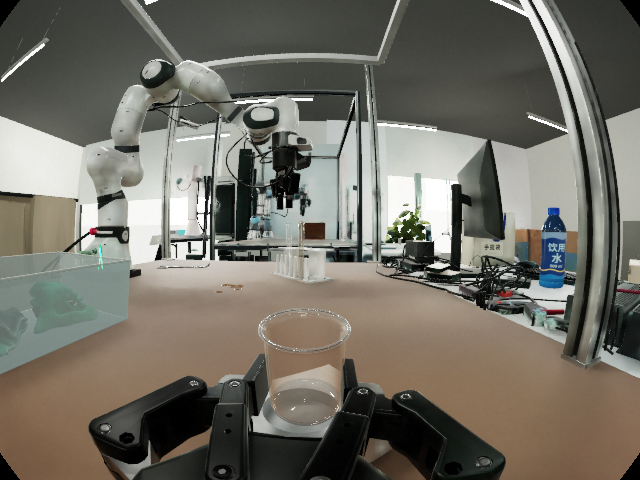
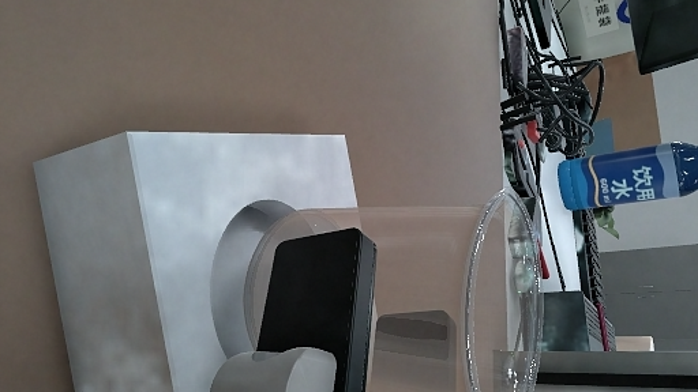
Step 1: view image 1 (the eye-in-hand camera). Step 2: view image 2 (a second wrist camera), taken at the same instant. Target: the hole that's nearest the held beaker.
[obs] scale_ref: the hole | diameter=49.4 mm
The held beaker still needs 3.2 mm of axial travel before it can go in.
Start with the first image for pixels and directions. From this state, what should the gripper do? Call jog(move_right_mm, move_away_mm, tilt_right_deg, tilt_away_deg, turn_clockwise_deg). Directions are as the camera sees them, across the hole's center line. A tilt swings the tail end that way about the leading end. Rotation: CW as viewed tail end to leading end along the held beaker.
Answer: jog(-3.2, -0.5, 1, 8, 0)
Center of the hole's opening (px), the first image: [301, 408]
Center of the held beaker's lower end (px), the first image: [306, 403]
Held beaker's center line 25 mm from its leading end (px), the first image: [305, 374]
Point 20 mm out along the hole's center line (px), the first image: [300, 383]
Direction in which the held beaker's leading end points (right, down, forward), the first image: [-0.01, 0.99, 0.16]
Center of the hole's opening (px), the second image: [278, 290]
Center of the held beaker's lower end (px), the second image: [295, 291]
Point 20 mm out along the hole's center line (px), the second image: [341, 285]
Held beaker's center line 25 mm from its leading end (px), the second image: [374, 298]
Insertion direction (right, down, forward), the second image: [-0.85, 0.15, 0.50]
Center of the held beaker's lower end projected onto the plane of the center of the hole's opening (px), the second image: [286, 291]
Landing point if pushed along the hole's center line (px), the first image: [306, 407]
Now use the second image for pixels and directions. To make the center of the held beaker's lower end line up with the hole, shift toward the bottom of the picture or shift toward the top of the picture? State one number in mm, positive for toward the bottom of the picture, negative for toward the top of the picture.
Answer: -1
